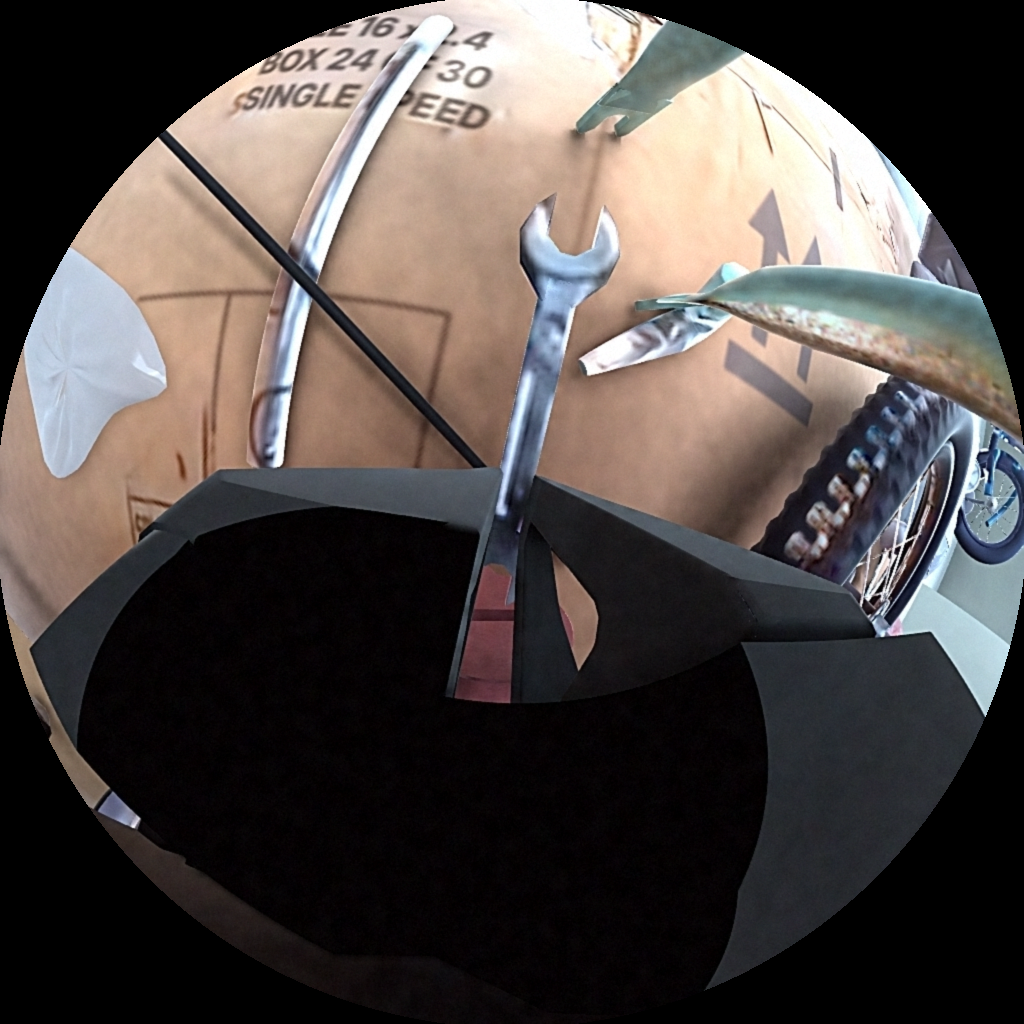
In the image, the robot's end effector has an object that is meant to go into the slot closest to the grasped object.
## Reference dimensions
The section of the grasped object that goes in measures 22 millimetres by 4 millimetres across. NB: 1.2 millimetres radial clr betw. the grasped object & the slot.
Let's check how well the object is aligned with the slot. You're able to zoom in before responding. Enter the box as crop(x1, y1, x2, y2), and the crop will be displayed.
crop(340, 320, 720, 700)
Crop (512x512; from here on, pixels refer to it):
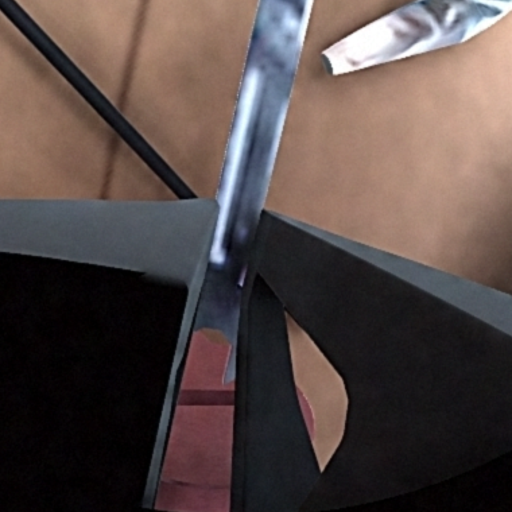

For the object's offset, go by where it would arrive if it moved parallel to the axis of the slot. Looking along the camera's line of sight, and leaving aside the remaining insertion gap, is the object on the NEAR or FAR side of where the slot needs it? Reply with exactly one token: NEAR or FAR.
NEAR

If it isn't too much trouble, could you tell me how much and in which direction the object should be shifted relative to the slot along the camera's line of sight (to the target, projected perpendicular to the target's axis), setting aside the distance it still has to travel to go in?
3.4 mm away from the camera

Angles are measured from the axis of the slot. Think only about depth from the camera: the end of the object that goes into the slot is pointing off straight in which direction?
Away from the camera

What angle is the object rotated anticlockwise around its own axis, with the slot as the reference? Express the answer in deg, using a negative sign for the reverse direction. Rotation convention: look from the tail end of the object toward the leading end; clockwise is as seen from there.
-12.8

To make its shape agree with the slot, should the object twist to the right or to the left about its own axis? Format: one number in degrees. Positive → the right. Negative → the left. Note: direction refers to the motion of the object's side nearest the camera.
+12.8

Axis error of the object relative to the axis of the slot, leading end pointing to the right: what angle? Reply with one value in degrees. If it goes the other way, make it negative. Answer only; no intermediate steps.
-1.3
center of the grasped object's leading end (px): (199, 378)
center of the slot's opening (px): (197, 397)
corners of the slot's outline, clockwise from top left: (145, 388), (241, 390), (248, 405), (148, 404)
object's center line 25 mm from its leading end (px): (221, 283)
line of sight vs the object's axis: 50.9°
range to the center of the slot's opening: 11.7 cm
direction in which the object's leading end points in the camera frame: [-0.21, 0.89, 0.41]
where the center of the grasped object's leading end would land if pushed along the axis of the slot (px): (194, 405)
